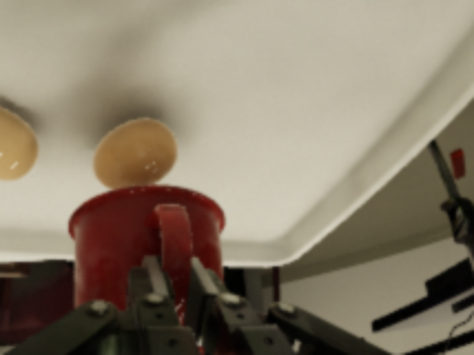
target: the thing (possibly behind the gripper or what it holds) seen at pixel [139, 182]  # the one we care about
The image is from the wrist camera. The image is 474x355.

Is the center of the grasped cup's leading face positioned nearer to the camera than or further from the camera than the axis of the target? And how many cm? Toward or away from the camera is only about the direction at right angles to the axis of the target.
Can't tell exactly from this view: somewhere between 1.1 cm nearer and 0.0 cm. I'd look again from closer, or from another side.

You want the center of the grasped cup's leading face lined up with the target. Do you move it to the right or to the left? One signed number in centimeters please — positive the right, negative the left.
-0.3

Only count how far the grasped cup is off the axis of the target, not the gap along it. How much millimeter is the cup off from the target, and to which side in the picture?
3 mm to the right

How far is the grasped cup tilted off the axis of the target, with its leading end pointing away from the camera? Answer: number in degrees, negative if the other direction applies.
1
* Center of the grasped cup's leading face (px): (146, 224)
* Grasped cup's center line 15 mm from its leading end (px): (147, 248)
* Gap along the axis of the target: 3.1 cm
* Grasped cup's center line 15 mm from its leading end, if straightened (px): (147, 248)
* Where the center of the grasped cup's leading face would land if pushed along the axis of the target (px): (143, 180)
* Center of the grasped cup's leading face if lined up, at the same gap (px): (141, 226)
